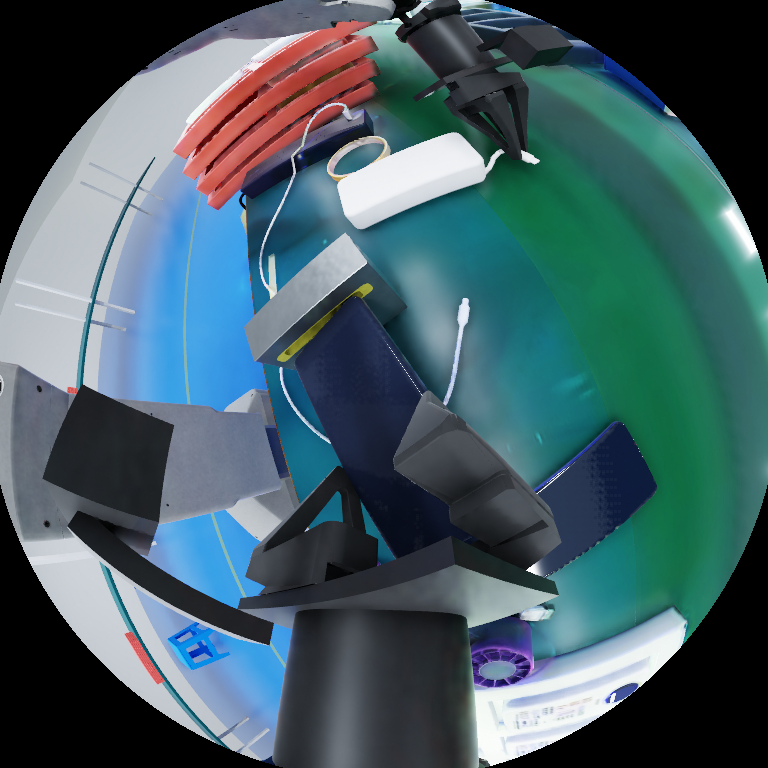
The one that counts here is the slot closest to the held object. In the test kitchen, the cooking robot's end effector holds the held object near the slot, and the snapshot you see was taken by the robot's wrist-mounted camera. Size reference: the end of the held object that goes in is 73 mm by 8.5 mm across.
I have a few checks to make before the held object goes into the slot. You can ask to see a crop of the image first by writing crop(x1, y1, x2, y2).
crop(180, 270, 550, 640)
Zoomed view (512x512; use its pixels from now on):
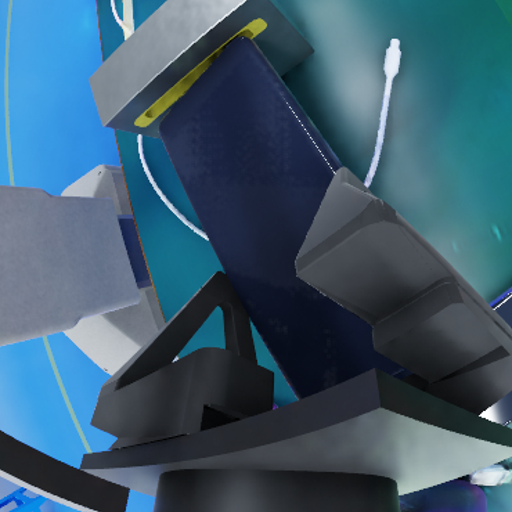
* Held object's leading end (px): (198, 82)
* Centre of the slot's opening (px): (195, 75)
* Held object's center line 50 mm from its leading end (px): (240, 156)
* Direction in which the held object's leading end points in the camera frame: [-0.49, -0.78, 0.39]
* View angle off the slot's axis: 56°
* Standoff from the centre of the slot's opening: 2.7 mm
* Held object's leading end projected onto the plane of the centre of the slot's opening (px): (197, 78)
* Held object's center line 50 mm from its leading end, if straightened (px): (239, 162)
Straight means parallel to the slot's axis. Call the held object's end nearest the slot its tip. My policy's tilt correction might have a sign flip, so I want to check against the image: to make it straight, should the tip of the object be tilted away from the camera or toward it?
The tip should be tilted toward the camera.
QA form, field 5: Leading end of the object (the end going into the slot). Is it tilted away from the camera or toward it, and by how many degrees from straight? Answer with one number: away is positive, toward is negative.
6°
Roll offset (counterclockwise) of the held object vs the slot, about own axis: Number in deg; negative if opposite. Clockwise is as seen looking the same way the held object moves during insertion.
+7
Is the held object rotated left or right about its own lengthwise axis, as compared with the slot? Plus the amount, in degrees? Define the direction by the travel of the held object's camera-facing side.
Left, 7°
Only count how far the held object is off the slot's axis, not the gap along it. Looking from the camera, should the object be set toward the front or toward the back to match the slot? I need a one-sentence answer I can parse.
It should be set toward the front.
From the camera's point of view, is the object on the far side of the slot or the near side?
The far side
